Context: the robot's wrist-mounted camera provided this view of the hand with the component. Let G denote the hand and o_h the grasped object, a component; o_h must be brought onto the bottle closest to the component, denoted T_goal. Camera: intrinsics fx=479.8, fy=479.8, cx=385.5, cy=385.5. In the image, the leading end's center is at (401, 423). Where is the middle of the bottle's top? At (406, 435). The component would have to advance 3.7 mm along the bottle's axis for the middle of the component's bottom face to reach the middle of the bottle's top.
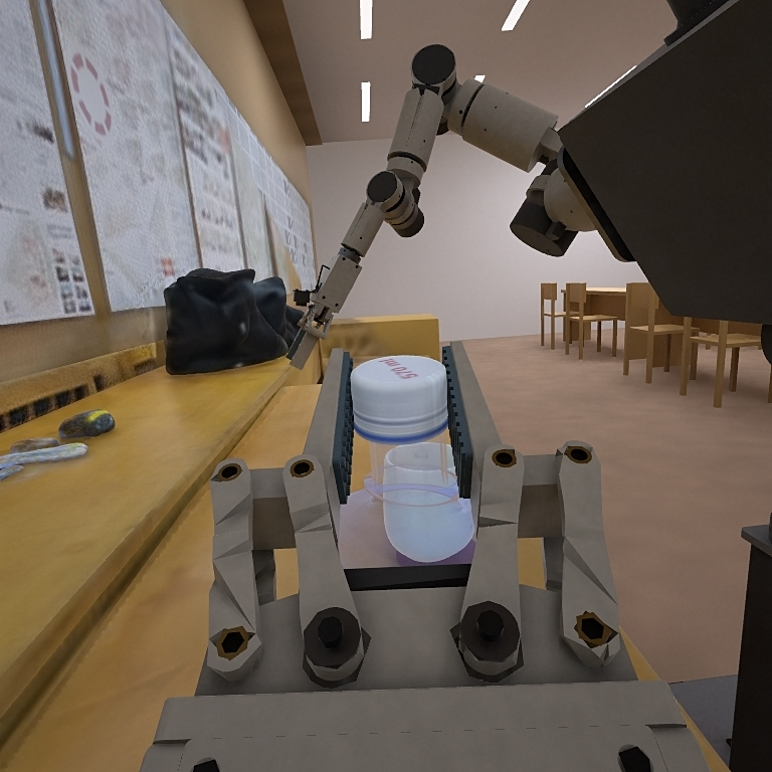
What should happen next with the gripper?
Swing the component's rear end 8.0 degrees farther from the camera, pivoting on its leading end. Move the component 1.7 mm right and 2.9 mm closer to the camera. Then push it straight on.

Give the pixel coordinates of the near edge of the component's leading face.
(402, 445)

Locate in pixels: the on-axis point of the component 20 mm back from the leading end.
(398, 370)

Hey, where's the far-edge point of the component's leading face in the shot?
(400, 405)

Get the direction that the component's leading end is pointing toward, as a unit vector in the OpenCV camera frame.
[0.07, 0.94, 0.35]

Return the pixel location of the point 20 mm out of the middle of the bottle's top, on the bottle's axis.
(403, 380)

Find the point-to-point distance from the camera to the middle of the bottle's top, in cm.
17.0 cm

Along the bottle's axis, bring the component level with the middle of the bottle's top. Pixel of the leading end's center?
(401, 433)

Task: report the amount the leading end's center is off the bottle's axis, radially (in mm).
3.3 mm
